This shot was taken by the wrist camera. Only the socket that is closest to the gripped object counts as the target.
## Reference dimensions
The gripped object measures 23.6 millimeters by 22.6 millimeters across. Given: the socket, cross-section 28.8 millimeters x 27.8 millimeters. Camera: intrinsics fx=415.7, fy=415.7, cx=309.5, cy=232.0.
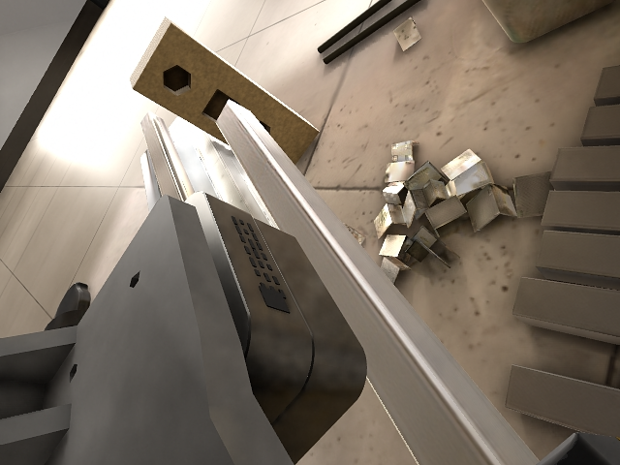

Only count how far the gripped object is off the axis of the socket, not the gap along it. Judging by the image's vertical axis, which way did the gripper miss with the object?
Up

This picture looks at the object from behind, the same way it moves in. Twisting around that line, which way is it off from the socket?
Counterclockwise.

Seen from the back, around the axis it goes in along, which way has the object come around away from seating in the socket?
Counterclockwise
